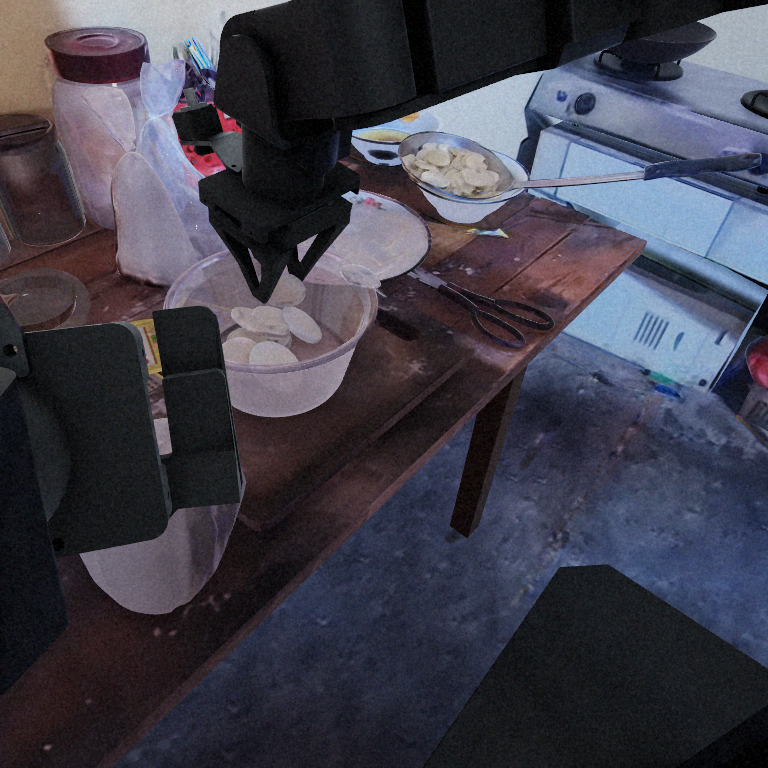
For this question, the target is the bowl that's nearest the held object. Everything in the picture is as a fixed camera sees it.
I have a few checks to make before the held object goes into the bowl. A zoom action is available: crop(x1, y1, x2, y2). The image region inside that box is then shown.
crop(0, 120, 430, 550)
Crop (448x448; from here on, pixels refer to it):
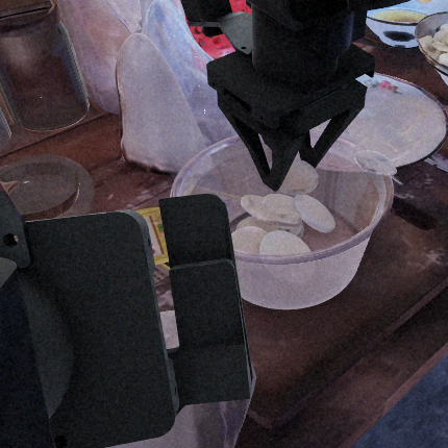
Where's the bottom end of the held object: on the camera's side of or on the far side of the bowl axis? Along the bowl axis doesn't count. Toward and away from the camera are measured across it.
Camera's side
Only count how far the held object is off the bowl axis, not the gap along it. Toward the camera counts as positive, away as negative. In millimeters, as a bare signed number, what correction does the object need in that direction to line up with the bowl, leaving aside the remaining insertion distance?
-8.1
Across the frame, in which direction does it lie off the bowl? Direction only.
right
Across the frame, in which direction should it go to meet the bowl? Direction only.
left
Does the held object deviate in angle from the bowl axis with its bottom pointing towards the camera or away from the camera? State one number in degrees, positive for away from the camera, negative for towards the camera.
7.8
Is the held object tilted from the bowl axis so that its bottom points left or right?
Left
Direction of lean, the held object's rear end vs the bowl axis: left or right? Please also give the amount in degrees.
Right, 8.4 deg
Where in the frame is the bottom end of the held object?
(291, 178)
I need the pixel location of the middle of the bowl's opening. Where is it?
(284, 185)
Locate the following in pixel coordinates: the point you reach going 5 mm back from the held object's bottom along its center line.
(292, 173)
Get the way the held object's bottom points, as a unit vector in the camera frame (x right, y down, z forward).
[-0.23, 0.62, 0.75]
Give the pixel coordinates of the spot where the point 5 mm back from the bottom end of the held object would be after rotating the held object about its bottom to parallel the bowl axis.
(291, 173)
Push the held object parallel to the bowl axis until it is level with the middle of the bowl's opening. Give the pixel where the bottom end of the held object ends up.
(292, 190)
